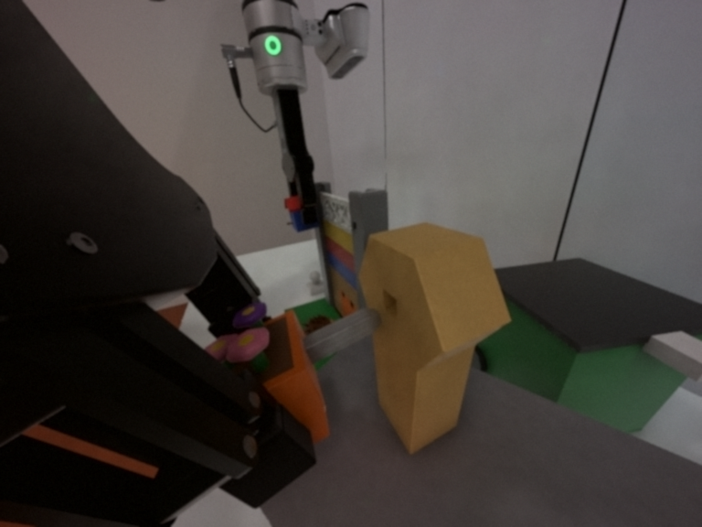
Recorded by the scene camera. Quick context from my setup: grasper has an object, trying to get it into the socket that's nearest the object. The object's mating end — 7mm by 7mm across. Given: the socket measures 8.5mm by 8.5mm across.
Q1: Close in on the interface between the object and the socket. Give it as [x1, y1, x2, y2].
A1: [320, 260, 430, 370]
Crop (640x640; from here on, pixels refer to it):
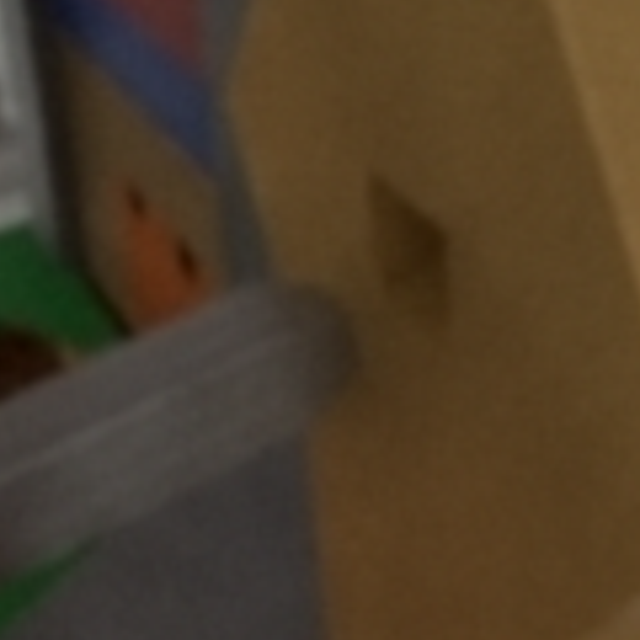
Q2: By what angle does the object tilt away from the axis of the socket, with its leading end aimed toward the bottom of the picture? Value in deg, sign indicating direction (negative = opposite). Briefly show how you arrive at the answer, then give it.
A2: Leading end at [341, 321]
20 mm back along its center line: [49, 468]
If it were straight, that would be at [41, 431]
The difference has a component of 39.5 px toward the bottom of the picture
At about 17.57 px/mm, that's 39.5 / 17.57 = 2.2 mm
Its rear end leans asin(2.2 / 20) = 6° that way, so its leading end points toward the top of the picture
Answer: -6
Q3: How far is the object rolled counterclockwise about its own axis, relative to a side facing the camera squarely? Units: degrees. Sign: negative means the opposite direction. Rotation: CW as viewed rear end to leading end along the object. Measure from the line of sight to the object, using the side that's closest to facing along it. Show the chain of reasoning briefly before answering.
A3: Across its leading end, its midline runs from [330, 287] to [352, 354]
Square to the camera, that would run from [321, 283] to [360, 360]
So it's rolled about 36° clockwise
Answer: -36
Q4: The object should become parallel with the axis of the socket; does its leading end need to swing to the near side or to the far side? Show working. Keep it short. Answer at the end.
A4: If it were straight, the object would be seen about 67° from end-on
It's seen about 77° from end-on
Its rear end leans 77 - 67 = 10° to the far side, so its leading end points to the near side
Answer: far side
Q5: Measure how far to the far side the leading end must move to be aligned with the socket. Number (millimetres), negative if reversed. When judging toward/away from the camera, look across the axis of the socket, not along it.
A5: -8.5
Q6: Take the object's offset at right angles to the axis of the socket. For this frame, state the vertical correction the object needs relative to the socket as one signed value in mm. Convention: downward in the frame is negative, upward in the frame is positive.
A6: +2.0 mm
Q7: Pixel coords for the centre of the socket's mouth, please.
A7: [408, 260]
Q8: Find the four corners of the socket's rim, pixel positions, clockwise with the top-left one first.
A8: [367, 166], [449, 233], [451, 359], [372, 285]
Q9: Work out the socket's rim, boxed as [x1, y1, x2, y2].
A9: [367, 166, 451, 359]
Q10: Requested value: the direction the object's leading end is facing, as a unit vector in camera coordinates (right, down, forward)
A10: [0.90, -0.39, 0.21]
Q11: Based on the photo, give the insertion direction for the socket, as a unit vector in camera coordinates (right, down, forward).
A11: [0.91, -0.24, 0.34]
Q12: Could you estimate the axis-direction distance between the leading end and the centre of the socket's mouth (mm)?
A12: 1.7 mm
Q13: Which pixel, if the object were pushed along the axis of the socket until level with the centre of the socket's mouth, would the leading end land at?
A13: [365, 313]
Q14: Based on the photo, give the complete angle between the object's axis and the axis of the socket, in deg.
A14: 12 degrees
